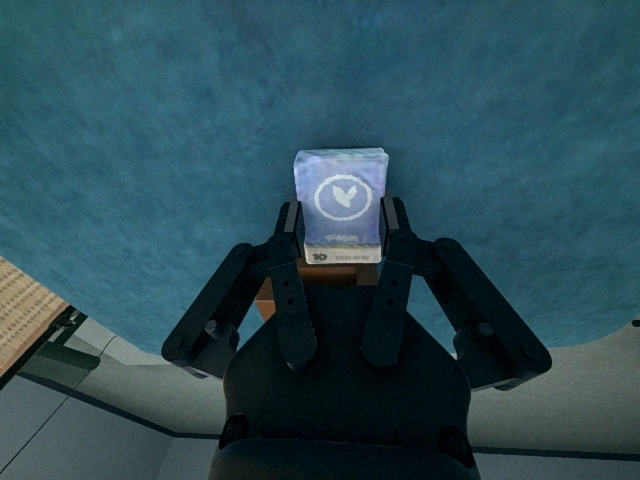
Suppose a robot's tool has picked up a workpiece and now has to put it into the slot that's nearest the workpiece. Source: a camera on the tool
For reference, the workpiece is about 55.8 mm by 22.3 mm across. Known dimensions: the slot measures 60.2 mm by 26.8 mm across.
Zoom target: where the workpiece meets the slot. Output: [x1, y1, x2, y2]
[220, 100, 470, 350]
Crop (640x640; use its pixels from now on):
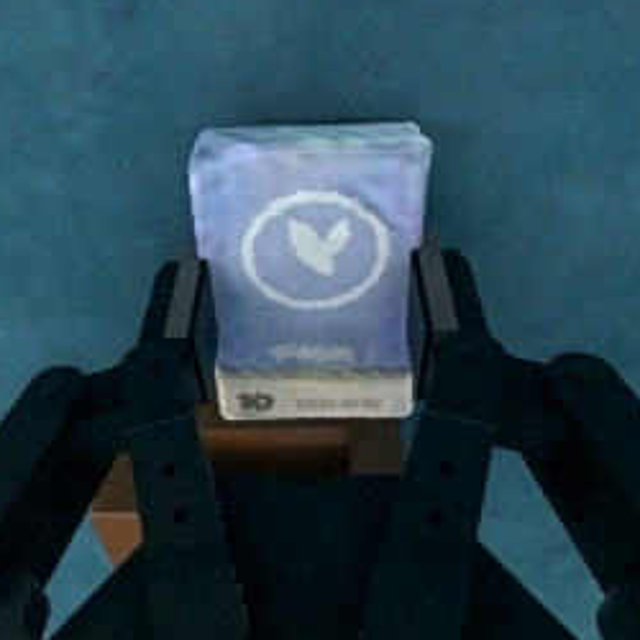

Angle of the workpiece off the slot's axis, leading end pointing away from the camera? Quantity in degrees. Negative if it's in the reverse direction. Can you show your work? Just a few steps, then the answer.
If it were straight, the workpiece would be seen about 45° from end-on
It's seen about 53° from end-on
Its back end leans 53 - 45 = 8° further from the camera, so its leading end points nearer to the camera
Answer: -8

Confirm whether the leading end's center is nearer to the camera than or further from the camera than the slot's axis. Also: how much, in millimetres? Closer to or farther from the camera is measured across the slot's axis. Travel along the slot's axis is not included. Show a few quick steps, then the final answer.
Leading end at (312, 399), slot at (259, 459)
Gap along the axis ≈ 29.1 mm
Pushed straight in, it lands at (316, 463)
Its miss has a component of 9.7 px nearer to the camera
Scale that way ≈ 2.4 px/mm
Offset = 9.7 / 2.4 = 4.0 mm
Answer: Nearer, 4.0 mm

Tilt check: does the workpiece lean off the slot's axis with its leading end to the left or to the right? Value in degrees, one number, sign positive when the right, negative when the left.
-2
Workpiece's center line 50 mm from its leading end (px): (307, 238)
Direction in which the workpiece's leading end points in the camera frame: [0.07, 0.83, 0.55]
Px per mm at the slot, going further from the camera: 2.4
